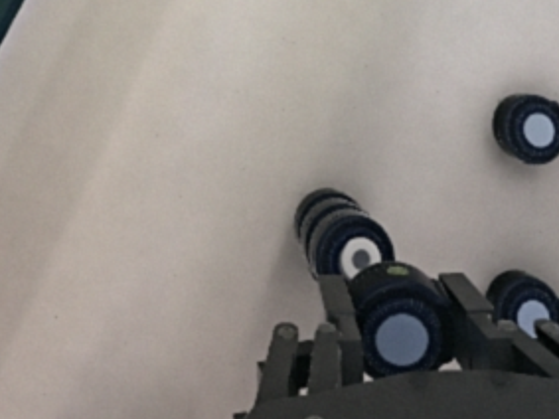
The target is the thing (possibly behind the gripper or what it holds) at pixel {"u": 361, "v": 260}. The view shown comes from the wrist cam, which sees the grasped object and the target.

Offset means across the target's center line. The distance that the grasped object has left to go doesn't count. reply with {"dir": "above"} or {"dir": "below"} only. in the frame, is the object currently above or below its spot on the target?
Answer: {"dir": "below"}
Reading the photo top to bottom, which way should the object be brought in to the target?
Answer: Toward the top
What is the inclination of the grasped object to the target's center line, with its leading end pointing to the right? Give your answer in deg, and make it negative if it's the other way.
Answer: 7
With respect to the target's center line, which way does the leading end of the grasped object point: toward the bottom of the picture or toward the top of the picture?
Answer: Up
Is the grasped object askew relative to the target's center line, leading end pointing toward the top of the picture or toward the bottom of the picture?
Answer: Up
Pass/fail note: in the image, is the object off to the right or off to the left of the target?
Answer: Off to the left
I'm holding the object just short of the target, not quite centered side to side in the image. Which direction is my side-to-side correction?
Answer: Rightward.
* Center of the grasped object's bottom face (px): [393, 309]
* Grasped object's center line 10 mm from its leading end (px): [403, 334]
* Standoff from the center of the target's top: 36.8 mm
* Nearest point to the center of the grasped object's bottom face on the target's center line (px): [403, 304]
